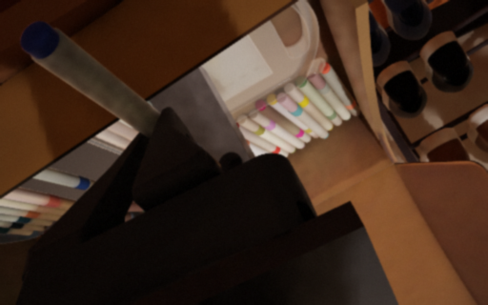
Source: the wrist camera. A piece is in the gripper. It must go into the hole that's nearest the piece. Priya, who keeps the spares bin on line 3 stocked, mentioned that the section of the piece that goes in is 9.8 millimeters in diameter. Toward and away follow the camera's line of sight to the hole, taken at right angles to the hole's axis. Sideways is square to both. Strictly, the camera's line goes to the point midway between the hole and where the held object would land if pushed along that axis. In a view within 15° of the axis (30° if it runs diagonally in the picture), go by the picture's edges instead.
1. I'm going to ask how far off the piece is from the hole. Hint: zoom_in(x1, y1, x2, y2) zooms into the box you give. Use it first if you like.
zoom_in(160, 110, 260, 210)
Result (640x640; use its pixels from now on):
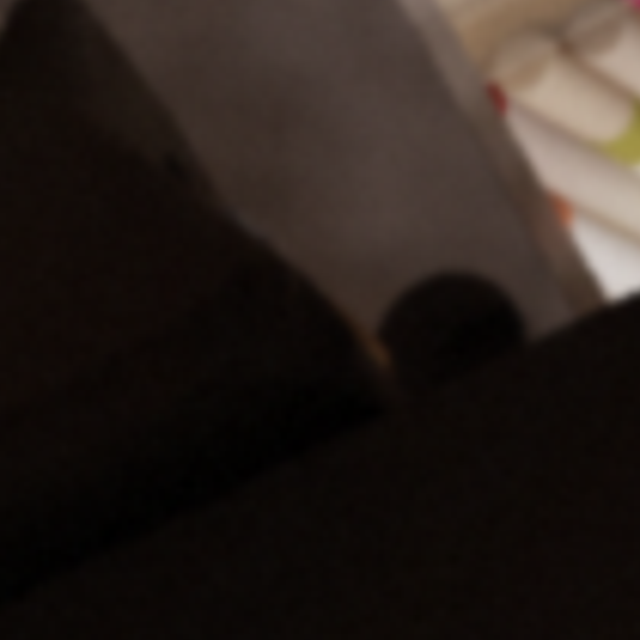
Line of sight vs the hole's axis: 27°
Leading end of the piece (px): (341, 384)

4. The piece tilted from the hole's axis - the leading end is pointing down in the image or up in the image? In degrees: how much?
Hard to tell from this view: probably between 3° up and 27° down. A closer look or another angle would help.
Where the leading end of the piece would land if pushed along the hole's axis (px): (436, 432)
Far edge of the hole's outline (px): (382, 317)

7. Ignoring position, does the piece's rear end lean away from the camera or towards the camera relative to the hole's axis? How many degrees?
Can't tell exactly from this view: probably between 18° towards and 12° away. A closer look or another angle would help.
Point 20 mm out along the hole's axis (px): (355, 298)
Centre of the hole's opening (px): (448, 352)
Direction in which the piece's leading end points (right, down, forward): [0.29, 0.31, 0.91]
